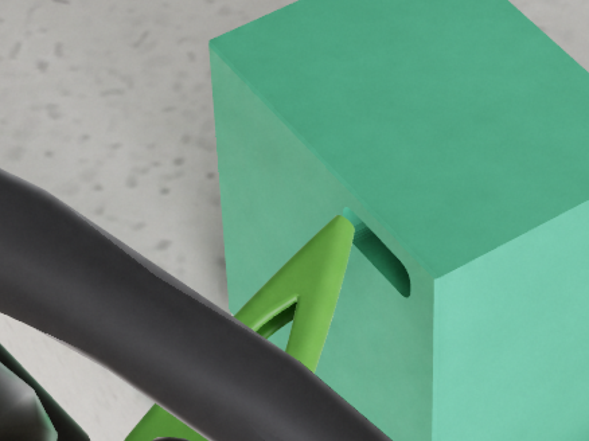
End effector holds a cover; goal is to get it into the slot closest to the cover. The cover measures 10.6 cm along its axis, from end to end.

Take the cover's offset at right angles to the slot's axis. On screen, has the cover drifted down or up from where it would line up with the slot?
Up
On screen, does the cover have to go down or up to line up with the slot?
Down
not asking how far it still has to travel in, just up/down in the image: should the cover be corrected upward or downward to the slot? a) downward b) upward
a
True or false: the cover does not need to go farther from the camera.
False
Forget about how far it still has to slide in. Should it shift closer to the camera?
No
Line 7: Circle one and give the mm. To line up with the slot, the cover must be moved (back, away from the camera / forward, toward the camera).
Back, away from the camera, 9.3 mm
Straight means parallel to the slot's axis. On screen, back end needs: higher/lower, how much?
Higher, 30°
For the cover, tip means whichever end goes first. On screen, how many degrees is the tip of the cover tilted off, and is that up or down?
30°, up
